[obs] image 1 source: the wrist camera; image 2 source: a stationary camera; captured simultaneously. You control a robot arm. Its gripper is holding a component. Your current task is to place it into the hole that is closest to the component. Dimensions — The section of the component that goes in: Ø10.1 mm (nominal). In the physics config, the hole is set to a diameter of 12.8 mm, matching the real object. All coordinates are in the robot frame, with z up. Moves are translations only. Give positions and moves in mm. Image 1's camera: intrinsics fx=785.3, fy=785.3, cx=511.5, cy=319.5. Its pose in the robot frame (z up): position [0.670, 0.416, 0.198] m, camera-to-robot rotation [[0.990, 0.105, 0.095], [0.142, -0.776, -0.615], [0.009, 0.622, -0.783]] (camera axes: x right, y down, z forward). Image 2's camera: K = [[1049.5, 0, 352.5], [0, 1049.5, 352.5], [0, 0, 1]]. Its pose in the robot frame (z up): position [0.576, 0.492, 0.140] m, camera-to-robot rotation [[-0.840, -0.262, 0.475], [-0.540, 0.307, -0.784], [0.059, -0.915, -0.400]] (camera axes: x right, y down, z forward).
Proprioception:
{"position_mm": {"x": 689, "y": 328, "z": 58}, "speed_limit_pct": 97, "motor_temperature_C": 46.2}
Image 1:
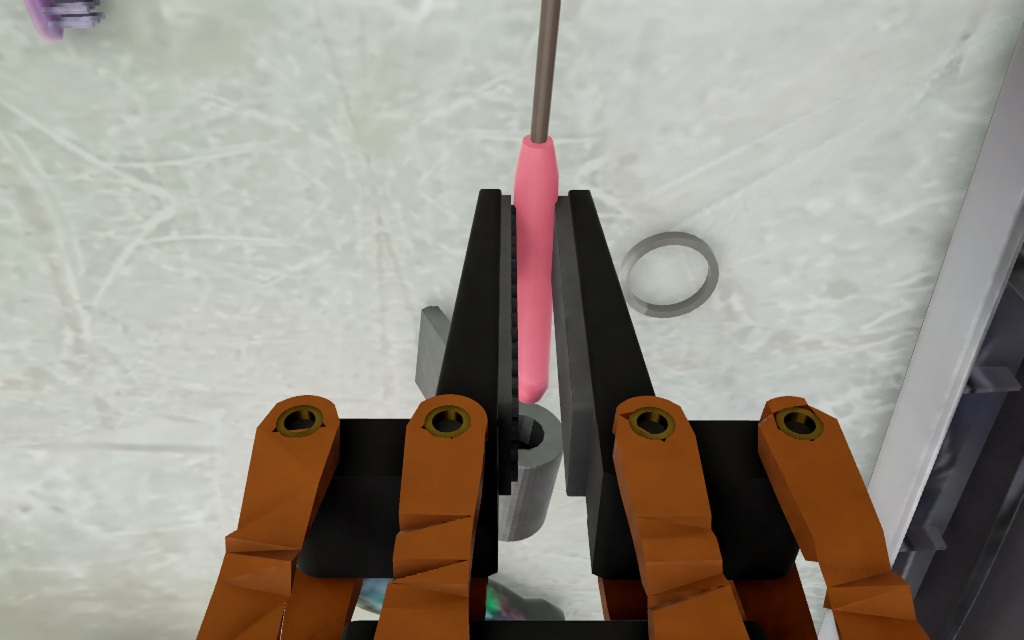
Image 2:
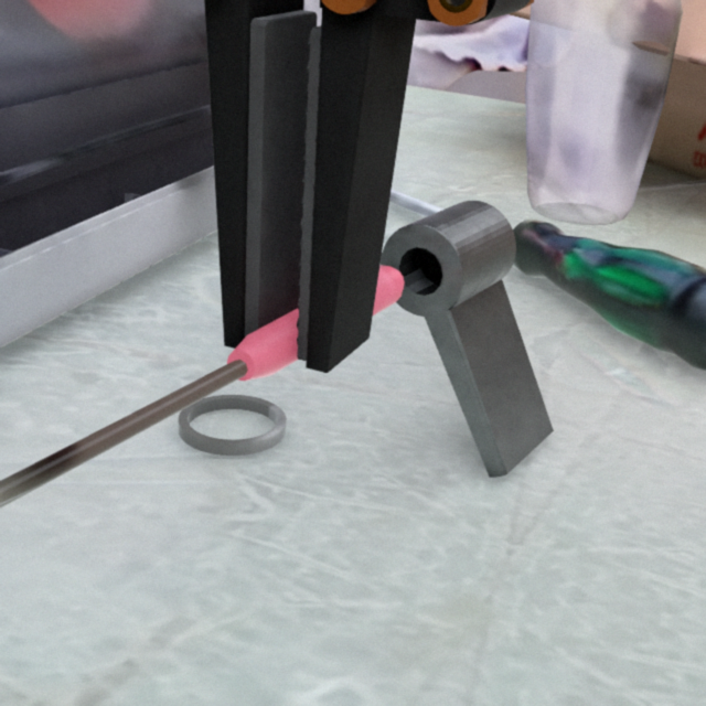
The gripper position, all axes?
{"x": 689, "y": 328, "z": 58}
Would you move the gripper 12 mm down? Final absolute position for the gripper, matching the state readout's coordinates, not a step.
{"x": 689, "y": 328, "z": 46}
